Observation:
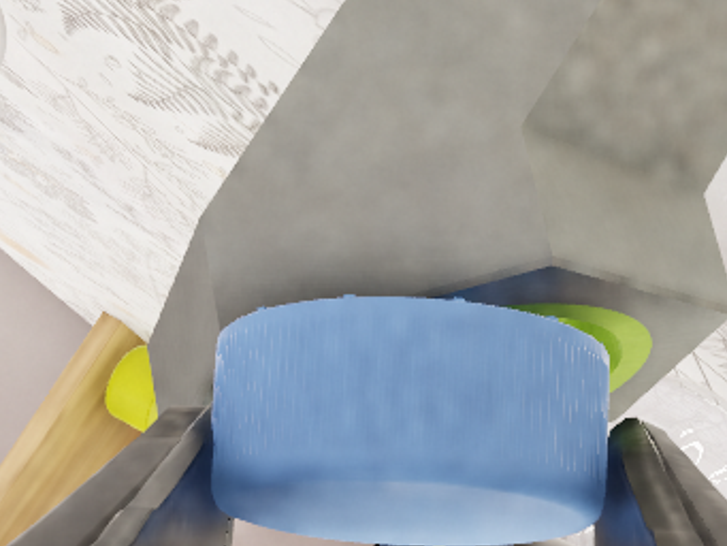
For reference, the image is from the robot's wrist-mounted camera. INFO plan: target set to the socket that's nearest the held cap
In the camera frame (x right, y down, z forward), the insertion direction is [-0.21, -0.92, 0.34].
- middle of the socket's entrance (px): x=446, y=391
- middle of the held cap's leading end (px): x=414, y=351
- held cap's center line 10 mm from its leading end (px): x=408, y=469
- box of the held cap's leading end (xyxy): [217, 292, 609, 399]
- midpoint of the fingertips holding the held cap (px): x=413, y=356
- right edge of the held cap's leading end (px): x=609, y=357
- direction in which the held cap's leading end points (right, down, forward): [0.04, -0.96, 0.28]
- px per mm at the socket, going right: 10.3
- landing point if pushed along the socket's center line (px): x=404, y=306

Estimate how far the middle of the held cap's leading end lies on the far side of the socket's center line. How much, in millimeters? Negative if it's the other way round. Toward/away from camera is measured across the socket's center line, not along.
-24

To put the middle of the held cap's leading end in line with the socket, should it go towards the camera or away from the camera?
away

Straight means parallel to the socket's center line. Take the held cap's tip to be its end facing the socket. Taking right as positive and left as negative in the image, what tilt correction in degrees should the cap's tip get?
-14°

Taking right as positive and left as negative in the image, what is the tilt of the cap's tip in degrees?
14°

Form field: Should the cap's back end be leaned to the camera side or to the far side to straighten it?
The back end should be leaned 4° to the camera side.

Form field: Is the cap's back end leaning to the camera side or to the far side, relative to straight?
The back end leans 4° to the far side.
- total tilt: 15°
